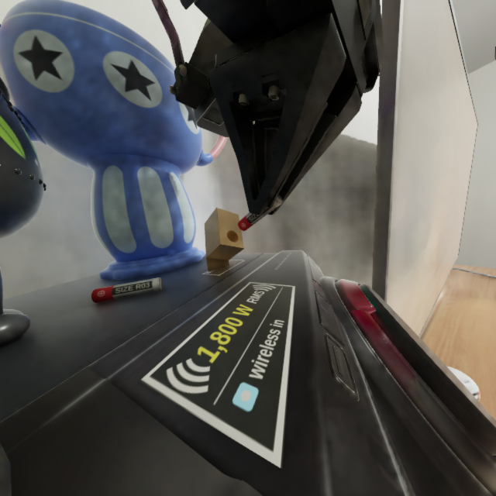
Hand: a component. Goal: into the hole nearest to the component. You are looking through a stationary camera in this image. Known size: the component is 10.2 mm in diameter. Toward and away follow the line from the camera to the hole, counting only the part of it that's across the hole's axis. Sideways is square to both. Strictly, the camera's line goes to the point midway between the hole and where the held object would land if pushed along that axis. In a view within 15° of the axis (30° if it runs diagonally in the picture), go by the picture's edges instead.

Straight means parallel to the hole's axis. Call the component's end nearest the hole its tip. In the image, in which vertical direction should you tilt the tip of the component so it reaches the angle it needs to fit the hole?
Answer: Down
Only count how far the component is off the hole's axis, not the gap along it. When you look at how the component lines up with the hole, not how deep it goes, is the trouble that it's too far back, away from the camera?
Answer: Yes
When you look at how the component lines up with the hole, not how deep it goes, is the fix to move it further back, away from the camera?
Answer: No
